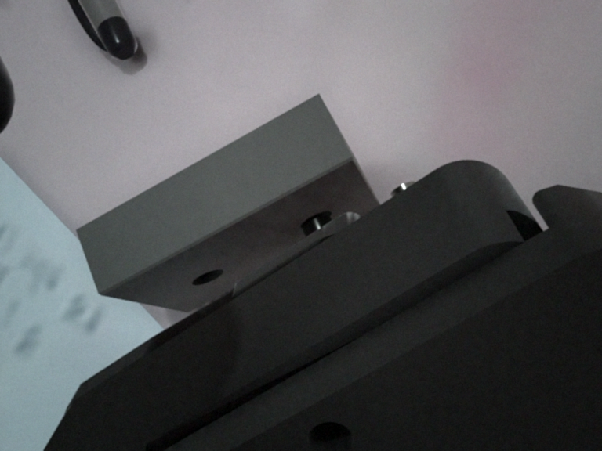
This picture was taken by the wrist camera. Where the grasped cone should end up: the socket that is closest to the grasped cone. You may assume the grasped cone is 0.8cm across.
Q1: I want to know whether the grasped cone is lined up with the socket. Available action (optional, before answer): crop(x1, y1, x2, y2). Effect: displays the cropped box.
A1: crop(280, 190, 380, 290)
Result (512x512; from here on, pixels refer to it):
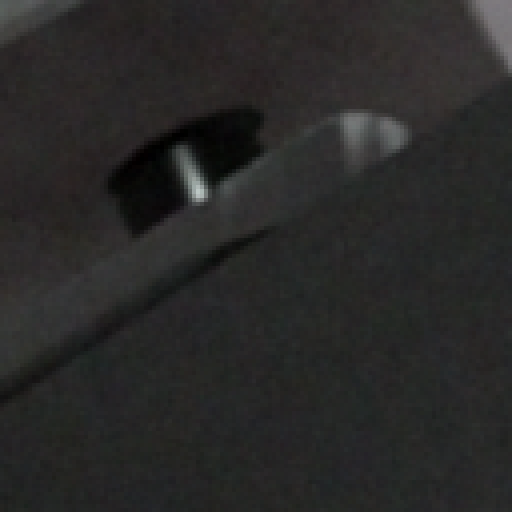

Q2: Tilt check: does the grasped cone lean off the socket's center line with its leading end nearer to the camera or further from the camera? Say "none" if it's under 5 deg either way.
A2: Further

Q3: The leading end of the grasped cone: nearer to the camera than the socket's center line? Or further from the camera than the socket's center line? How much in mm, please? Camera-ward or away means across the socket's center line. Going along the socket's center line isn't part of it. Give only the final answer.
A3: 2 mm further

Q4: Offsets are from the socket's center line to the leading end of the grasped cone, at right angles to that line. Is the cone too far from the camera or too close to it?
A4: Too far from the camera, by 2 mm.

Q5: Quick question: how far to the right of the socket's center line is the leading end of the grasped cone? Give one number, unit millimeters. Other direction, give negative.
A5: 0

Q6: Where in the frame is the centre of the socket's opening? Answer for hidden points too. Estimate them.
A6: (185, 153)

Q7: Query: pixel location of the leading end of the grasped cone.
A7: (187, 172)

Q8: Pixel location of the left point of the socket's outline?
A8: (105, 192)

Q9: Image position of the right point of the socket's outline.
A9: (265, 113)

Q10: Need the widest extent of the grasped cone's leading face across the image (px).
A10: 158

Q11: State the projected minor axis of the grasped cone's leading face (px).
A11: 64

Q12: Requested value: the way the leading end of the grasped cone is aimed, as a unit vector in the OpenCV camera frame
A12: [-0.40, -0.82, 0.41]

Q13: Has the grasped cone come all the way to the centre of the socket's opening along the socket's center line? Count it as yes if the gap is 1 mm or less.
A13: Yes

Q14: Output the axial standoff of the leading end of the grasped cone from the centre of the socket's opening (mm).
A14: 0

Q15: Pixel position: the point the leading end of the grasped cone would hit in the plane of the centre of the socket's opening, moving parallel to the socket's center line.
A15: (183, 164)
